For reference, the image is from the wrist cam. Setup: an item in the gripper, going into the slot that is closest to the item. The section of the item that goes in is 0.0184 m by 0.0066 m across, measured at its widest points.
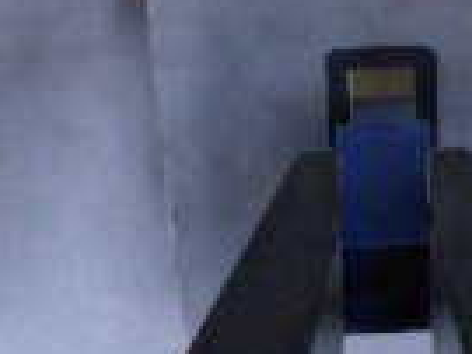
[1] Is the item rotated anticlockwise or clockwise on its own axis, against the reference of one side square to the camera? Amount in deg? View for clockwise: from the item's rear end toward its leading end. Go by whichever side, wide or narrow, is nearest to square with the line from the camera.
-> anticlockwise, 2°
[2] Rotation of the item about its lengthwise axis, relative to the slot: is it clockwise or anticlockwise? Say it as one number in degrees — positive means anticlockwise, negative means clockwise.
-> 1
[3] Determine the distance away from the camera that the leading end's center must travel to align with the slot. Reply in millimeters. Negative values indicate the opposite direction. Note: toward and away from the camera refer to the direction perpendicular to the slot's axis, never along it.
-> -2.8
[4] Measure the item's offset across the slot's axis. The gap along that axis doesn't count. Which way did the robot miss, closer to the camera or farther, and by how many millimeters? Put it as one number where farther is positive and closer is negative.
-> +2.8 mm
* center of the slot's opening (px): (384, 148)
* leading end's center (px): (385, 171)
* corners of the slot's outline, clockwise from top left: (346, 69), (415, 67), (420, 223), (355, 225)
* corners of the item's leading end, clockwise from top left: (351, 98), (411, 95), (418, 241), (361, 244)
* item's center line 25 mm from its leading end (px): (388, 287)
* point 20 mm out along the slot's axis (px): (383, 235)
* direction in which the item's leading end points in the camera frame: [-0.05, -0.42, 0.91]
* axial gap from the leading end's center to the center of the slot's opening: 0.1 mm
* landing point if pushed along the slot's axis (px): (385, 171)
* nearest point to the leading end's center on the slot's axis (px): (384, 148)
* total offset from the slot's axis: 2.8 mm
